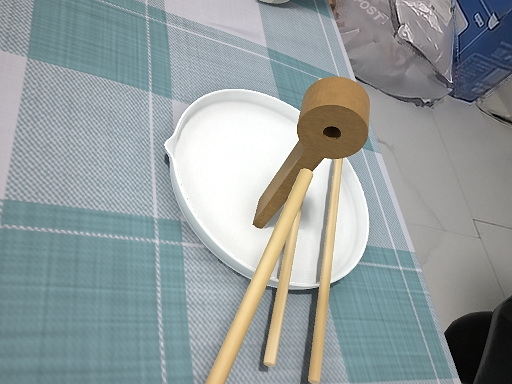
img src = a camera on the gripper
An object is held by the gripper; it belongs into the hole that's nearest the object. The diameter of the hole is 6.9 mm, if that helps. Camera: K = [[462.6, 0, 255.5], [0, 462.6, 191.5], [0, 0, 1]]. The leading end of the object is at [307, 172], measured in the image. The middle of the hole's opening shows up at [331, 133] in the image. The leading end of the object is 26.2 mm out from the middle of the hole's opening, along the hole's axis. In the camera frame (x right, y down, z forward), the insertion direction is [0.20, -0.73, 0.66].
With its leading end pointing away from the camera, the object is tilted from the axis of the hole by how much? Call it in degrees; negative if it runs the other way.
-13
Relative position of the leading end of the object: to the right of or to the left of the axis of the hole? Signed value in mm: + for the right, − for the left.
-6.6
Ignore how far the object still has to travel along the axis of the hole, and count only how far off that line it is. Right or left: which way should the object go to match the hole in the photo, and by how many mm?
Right, 6.6 mm
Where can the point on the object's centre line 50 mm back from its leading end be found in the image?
[250, 303]
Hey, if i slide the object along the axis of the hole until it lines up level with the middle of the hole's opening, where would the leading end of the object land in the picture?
[315, 124]
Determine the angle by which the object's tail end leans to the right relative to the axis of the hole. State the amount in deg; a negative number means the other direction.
-12
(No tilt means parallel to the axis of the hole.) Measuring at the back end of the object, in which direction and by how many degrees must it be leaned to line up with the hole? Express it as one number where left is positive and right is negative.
-12°
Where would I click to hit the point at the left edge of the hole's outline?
[322, 132]
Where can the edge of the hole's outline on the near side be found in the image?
[333, 126]
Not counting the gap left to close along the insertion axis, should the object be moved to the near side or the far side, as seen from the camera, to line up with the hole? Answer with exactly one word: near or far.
far
